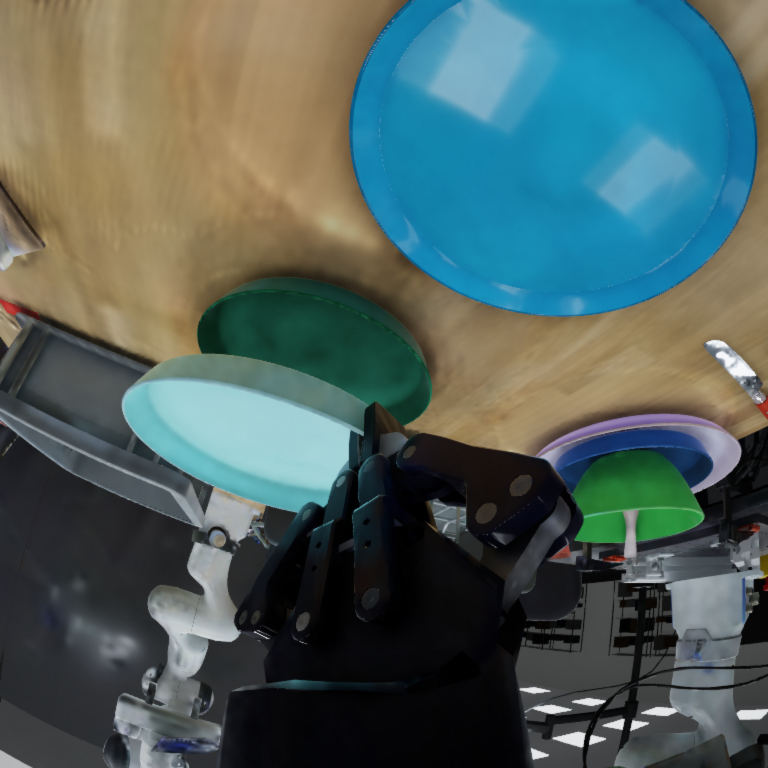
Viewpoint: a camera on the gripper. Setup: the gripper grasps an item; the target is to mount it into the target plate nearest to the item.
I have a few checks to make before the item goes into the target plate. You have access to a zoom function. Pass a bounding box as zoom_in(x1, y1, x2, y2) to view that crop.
zoom_in(40, 90, 480, 530)
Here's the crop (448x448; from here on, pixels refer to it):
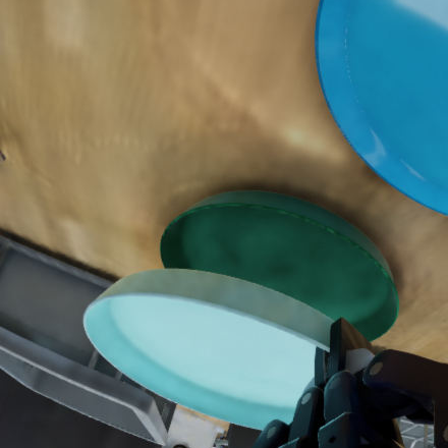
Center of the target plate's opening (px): (274, 292)
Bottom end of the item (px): (238, 353)
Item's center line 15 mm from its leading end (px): (231, 375)
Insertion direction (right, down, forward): [0.18, -0.84, 0.51]
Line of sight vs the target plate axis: 61 deg
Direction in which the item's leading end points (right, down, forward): [0.15, -0.82, 0.55]
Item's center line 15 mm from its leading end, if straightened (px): (231, 376)
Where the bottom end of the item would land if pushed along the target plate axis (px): (266, 269)
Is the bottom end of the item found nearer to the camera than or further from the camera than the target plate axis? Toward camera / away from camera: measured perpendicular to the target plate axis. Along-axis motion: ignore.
Nearer
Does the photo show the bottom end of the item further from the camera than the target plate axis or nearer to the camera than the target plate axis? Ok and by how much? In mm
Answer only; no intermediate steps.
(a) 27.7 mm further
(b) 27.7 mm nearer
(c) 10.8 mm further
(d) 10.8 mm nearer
b
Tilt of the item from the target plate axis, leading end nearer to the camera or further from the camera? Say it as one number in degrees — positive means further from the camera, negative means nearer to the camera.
3
